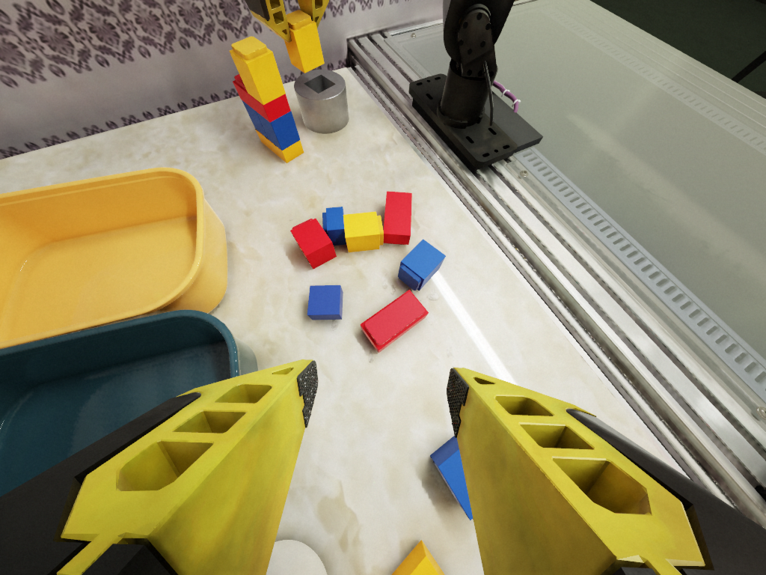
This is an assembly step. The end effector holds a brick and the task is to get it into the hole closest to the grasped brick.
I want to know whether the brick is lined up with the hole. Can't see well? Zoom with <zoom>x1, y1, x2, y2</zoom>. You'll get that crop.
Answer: <zoom>230, 0, 370, 140</zoom>
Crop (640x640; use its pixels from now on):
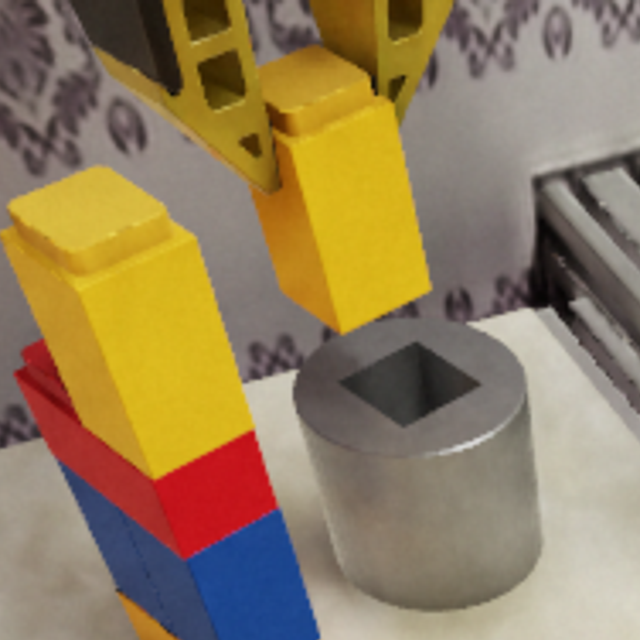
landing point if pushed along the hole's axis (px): (378, 393)

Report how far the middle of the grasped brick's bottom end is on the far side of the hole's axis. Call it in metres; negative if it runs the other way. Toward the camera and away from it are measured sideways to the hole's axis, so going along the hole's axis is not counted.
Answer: -0.004
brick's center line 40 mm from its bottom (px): (305, 94)
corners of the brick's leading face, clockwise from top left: (280, 292), (370, 249), (432, 290), (341, 335)

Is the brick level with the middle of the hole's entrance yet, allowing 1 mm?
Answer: no
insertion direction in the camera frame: [-0.02, 0.38, 0.92]
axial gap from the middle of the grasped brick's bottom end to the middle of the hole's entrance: 0.025 m
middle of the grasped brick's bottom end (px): (356, 291)

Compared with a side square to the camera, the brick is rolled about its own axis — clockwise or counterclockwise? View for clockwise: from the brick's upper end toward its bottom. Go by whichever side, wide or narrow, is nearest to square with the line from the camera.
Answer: counterclockwise
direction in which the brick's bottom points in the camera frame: [0.04, 0.39, 0.92]

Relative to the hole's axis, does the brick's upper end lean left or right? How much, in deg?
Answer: left, 3°
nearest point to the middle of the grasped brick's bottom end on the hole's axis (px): (390, 281)
